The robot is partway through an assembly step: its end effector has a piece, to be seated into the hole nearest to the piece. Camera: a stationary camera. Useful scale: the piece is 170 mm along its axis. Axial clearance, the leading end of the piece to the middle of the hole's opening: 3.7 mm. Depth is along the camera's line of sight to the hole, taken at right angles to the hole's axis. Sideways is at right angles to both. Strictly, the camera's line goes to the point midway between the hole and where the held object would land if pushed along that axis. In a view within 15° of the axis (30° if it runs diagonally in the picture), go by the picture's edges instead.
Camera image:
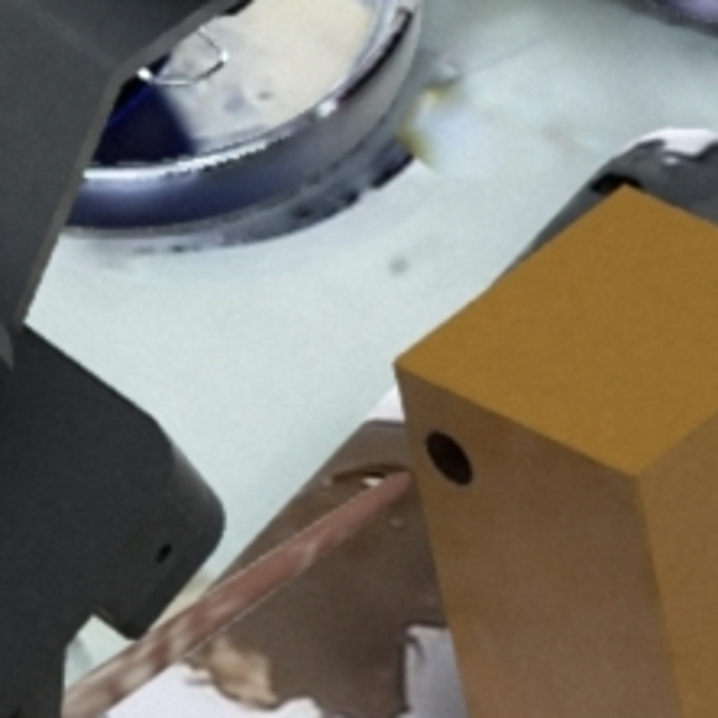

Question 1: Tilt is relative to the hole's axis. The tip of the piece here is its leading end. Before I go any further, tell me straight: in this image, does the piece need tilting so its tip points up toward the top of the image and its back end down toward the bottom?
Yes

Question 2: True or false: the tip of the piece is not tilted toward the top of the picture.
True

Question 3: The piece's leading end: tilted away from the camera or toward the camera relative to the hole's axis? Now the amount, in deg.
Away, 3 degrees

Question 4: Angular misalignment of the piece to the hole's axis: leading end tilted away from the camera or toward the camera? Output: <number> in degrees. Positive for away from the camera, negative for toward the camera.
3

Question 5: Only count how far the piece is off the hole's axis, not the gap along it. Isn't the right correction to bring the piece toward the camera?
Yes

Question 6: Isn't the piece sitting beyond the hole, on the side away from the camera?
Yes
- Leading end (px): (408, 476)
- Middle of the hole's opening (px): (449, 458)
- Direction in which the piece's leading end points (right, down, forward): [0.67, -0.48, 0.57]
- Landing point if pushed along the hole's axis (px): (428, 461)
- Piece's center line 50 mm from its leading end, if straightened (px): (135, 686)
